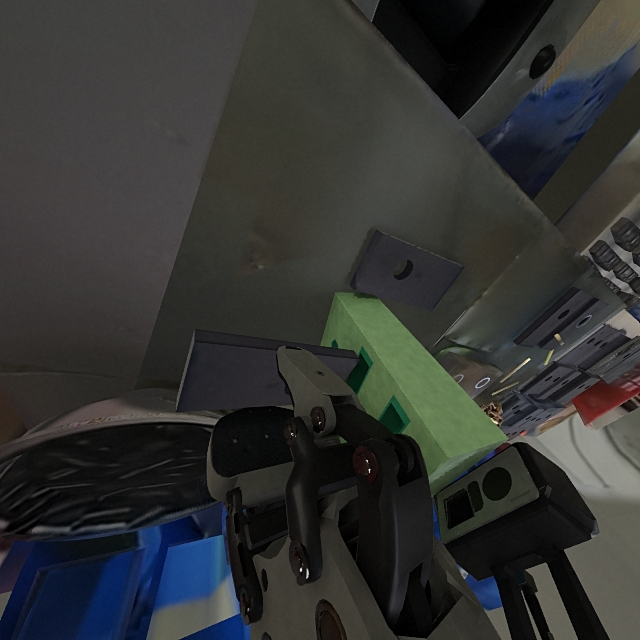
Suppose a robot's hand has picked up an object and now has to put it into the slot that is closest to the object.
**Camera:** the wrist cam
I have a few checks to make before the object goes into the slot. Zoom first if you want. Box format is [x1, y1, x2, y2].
[120, 230, 440, 550]
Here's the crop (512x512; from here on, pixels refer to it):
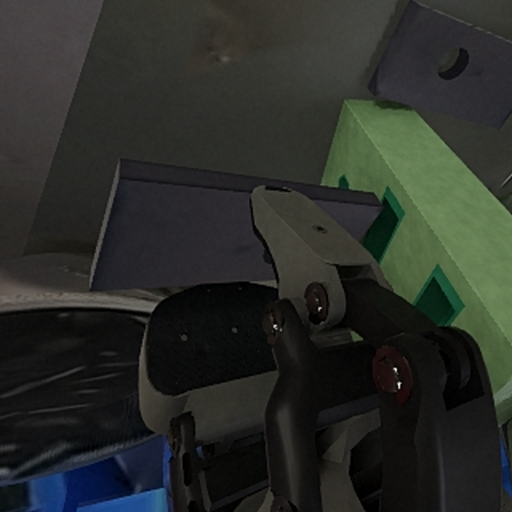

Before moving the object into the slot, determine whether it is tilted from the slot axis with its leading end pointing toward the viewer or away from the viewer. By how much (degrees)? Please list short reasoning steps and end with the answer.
If it were straight, the object would be seen about 64° from end-on
It's seen about 50° from end-on
Its back end leans 64 - 50 = 14° toward the viewer, so its leading end points away from the viewer
Answer: 14° away

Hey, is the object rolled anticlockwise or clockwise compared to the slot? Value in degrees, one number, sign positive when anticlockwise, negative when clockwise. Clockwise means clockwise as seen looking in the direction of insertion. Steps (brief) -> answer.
Across its leading end, its midline runs from (348, 228) to (357, 244)
Matched to the slot, that would run from (348, 228) to (357, 244)
So it's rolled about 0°
Answer: 0

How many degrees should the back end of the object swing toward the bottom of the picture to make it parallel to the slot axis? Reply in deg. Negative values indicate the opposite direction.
5

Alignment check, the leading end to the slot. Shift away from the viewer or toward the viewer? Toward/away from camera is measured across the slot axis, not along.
toward

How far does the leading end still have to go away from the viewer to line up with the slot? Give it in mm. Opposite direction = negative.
-3.7
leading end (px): (353, 236)
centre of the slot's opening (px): (373, 247)
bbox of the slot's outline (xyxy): [353, 196, 399, 293]
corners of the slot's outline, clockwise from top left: (384, 196), (399, 219), (363, 293), (353, 270)
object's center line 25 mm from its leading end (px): (309, 236)
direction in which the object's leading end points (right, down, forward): [0.82, 0.14, 0.56]
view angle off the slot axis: 62°
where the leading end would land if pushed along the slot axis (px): (367, 234)
